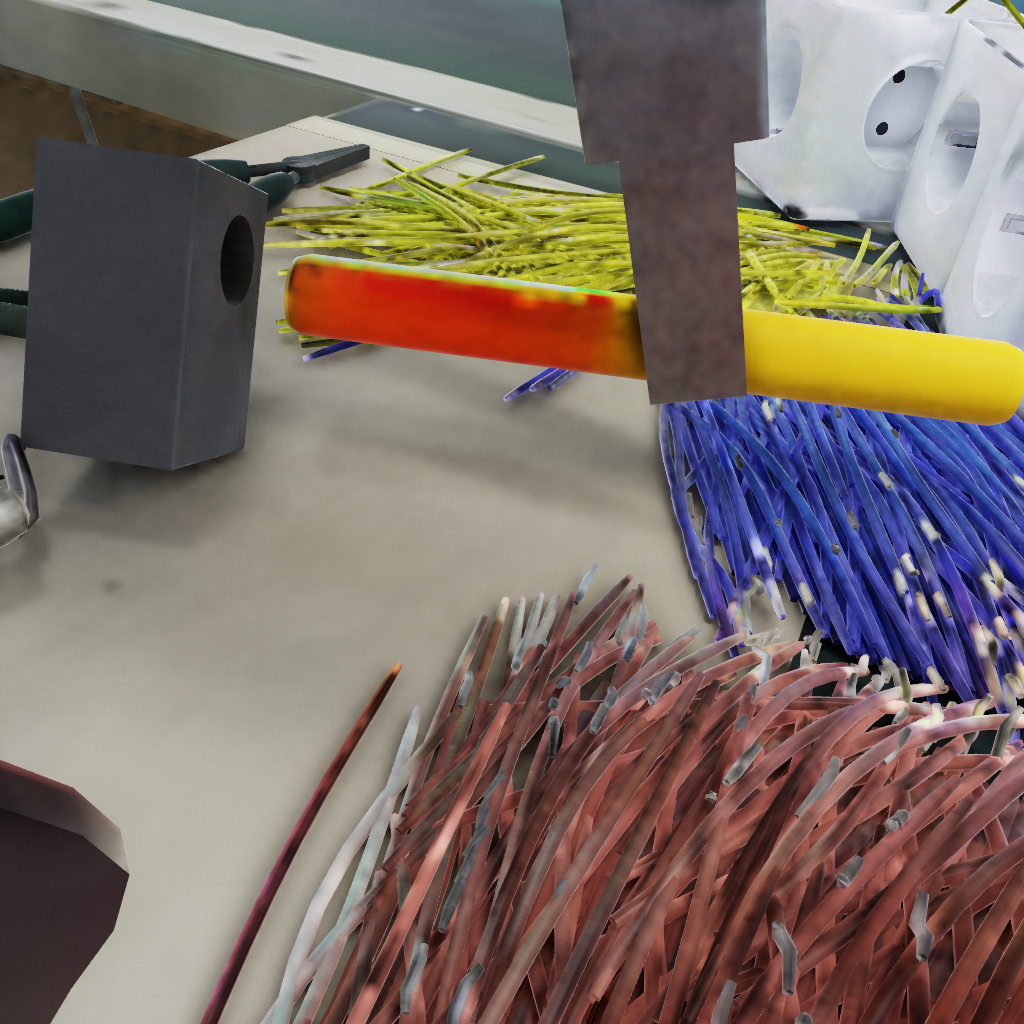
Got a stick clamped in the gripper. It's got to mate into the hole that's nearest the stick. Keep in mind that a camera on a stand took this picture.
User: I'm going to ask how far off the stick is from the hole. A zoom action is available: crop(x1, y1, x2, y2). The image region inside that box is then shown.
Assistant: crop(180, 80, 620, 520)
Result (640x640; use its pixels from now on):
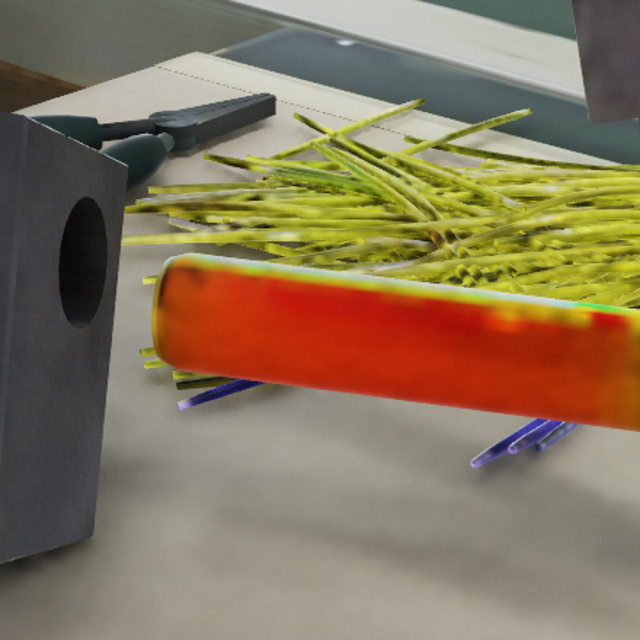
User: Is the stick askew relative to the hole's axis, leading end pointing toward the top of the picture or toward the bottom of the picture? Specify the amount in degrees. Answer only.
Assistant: 1 degree down
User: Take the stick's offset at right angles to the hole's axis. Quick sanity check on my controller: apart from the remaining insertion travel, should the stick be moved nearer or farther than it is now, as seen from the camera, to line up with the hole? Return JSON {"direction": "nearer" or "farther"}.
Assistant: {"direction": "nearer"}
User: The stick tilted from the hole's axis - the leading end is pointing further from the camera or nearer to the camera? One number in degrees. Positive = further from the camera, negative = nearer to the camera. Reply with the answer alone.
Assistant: 0
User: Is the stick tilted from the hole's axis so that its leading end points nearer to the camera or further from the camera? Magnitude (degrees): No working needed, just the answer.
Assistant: 0 degrees
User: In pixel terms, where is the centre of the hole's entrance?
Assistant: [84, 263]
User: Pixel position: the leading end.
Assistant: [168, 310]
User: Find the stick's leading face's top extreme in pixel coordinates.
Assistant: [173, 253]
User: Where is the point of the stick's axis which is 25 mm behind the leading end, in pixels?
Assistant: [335, 331]
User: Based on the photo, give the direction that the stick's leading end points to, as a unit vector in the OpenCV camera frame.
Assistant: [-0.99, -0.14, 0.07]
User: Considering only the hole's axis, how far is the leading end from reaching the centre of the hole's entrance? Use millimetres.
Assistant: 11.9 mm
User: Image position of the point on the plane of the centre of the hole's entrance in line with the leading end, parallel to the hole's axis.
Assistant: [90, 298]
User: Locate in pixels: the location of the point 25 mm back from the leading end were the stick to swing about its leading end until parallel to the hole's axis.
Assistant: [335, 334]
